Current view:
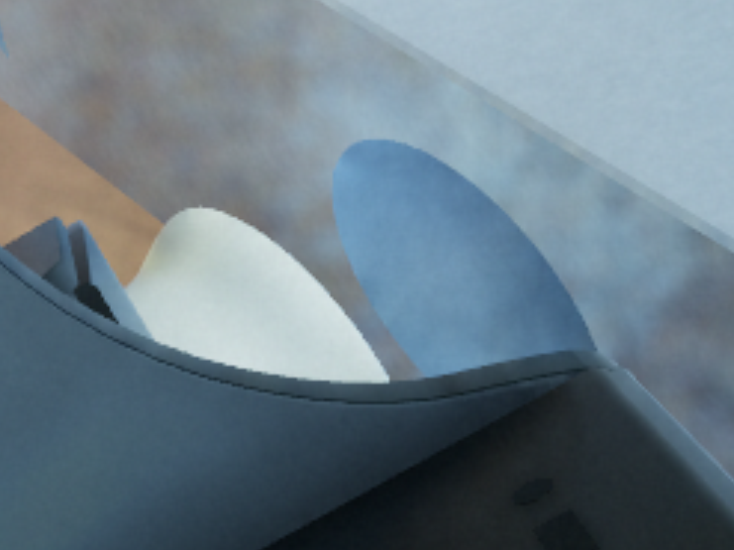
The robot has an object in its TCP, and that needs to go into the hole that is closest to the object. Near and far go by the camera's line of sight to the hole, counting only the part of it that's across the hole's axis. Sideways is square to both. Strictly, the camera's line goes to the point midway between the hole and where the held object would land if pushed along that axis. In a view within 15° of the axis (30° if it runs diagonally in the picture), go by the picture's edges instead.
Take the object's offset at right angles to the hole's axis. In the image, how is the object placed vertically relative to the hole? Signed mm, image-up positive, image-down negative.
+4.5 mm

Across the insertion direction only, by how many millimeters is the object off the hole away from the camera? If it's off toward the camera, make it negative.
+2.3 mm
